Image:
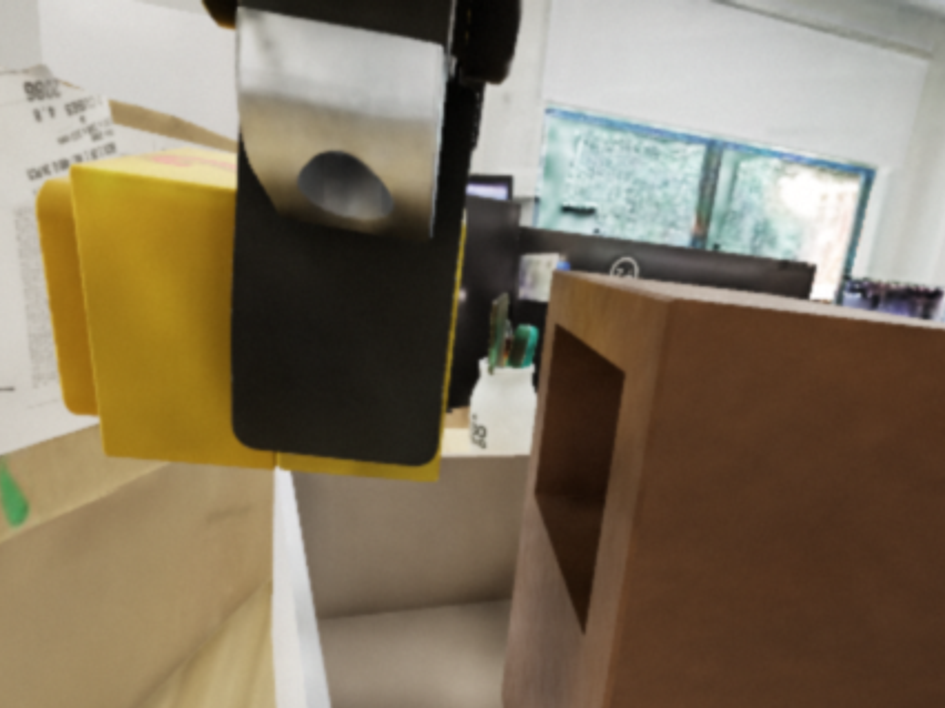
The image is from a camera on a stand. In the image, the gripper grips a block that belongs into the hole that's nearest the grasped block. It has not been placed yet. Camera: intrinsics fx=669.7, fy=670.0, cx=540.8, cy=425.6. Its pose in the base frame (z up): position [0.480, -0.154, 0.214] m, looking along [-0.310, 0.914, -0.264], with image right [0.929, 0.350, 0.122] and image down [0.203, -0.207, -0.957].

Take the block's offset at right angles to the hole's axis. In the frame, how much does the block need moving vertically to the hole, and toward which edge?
19.5 mm, toward the bottom edge
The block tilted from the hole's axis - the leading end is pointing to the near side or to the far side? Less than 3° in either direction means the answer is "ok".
ok
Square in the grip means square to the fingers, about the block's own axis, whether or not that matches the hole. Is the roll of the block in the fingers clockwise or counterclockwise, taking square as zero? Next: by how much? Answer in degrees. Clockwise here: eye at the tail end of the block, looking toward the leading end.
9° clockwise
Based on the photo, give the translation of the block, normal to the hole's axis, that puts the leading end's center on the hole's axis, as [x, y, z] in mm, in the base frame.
[1.3, -2.3, -19.4]
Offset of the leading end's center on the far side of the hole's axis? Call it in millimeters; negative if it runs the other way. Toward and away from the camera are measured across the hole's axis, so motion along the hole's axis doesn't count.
-1.4
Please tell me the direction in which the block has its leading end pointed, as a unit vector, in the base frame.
[0.88, 0.48, -0.02]
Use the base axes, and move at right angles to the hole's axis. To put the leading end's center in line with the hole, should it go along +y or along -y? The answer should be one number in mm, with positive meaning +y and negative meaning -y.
-2.3
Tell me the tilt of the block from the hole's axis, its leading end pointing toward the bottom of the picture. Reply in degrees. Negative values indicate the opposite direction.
1
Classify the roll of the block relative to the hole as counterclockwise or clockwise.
Clockwise
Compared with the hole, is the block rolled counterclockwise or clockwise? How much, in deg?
10° clockwise
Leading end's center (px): (452, 309)
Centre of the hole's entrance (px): (567, 450)
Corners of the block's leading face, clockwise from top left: (462, 180), (466, 222), (437, 484), (444, 357)
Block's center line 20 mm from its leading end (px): (310, 291)
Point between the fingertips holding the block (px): (365, 403)
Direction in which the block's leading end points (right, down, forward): [0.98, 0.10, 0.17]
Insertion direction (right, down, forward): [0.98, 0.08, 0.16]
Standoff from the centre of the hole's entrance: 19.4 mm
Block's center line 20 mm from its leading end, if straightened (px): (310, 293)
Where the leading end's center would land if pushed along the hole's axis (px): (581, 323)
